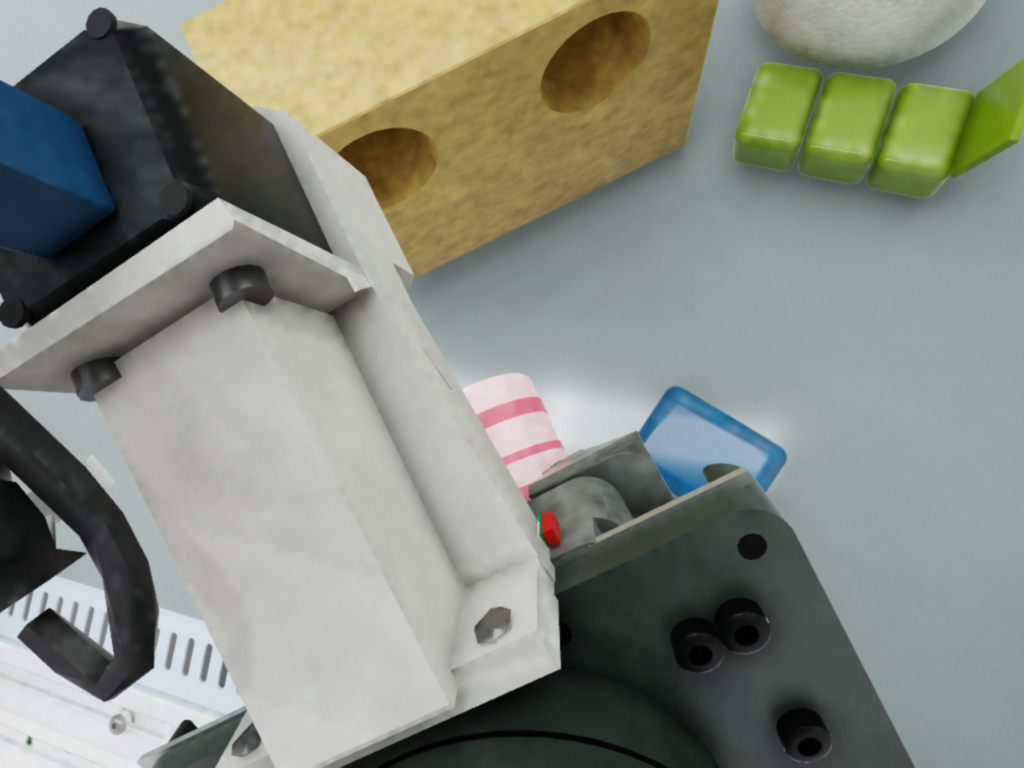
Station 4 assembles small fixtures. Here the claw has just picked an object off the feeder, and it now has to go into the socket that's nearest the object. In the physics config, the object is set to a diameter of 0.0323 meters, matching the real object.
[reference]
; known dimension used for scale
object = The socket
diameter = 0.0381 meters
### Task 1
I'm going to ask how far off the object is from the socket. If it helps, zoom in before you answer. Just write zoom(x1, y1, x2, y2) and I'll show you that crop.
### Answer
zoom(60, 0, 640, 580)
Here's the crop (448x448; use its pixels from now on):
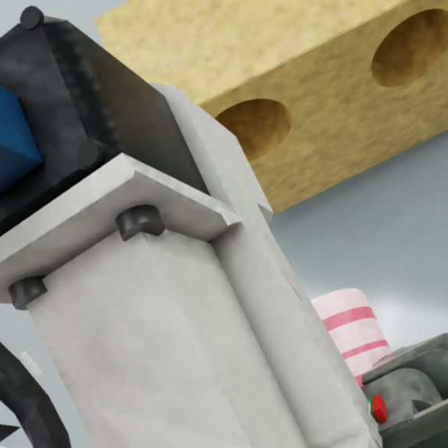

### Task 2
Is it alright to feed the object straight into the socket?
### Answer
Yes. It's lined up and straight, so guide it straight in.

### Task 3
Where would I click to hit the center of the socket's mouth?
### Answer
x=248, y=133

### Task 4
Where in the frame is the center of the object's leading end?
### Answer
x=322, y=306

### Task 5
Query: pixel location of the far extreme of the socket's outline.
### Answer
x=259, y=157

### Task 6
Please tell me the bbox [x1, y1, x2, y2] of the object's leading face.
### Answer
[283, 285, 360, 324]

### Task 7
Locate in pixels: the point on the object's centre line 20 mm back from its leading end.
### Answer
x=344, y=354

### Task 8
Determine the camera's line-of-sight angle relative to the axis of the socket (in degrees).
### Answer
55°

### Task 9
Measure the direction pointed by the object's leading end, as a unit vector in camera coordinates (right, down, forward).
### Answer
[-0.40, -0.88, 0.26]

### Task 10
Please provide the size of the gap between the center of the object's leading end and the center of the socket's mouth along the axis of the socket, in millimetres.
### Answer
78.8 mm

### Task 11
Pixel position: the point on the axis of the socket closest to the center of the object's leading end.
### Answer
x=326, y=303
